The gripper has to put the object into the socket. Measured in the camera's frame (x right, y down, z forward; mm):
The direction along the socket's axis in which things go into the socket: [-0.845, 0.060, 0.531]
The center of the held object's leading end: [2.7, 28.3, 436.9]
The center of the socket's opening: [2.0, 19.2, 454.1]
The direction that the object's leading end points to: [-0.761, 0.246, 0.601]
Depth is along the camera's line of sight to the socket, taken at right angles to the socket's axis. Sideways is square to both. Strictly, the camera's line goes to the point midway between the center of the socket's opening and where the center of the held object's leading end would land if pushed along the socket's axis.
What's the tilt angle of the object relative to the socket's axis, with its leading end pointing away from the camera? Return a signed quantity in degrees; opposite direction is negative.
+6
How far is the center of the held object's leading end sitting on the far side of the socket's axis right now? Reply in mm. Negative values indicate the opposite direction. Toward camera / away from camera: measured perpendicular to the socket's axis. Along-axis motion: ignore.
-14
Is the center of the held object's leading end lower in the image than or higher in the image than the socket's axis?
lower
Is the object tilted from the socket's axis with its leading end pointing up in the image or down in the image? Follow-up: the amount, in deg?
down, 11 degrees
